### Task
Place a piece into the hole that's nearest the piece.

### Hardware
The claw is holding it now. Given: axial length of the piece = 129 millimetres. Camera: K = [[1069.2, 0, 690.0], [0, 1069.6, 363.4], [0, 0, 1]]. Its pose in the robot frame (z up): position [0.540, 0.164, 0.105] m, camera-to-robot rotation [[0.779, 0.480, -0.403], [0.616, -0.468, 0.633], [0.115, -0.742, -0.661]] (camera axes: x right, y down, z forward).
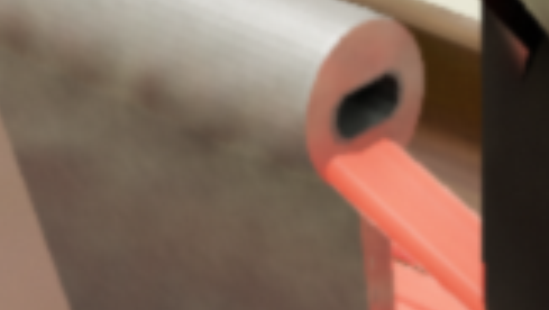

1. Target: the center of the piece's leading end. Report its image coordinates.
(360, 161)
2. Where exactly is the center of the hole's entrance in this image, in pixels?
(368, 106)
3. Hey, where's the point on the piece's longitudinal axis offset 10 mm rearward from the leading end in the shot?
(440, 233)
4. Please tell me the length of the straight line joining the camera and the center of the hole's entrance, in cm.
9.2 cm
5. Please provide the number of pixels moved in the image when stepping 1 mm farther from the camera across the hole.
7.8
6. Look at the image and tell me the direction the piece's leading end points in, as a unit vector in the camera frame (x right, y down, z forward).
[-0.71, -0.61, 0.34]
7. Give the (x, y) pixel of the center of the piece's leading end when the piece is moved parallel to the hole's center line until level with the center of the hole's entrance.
(345, 154)
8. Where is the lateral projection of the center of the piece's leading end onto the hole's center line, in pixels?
(384, 112)
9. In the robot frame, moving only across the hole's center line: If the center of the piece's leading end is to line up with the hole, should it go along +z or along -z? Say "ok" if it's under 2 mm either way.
+z
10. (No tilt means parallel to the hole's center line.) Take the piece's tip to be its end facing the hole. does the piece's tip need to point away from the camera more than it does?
no
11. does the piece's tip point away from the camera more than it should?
yes
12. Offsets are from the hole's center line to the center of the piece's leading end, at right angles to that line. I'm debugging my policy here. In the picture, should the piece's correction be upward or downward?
Upward
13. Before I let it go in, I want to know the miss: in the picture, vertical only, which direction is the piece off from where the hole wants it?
Down
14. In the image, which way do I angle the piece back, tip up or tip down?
Tip down
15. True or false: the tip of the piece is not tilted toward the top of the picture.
False
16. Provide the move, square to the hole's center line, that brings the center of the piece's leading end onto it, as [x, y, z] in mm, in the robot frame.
[-0.6, 3.1, 3.0]
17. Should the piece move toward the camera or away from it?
away
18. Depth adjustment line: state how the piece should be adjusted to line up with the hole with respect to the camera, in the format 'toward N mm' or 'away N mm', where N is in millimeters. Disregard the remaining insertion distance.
away 0.7 mm
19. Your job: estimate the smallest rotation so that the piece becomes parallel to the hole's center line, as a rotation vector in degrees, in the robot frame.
[2, -8, 15]
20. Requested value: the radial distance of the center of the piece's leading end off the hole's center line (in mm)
4.3 mm
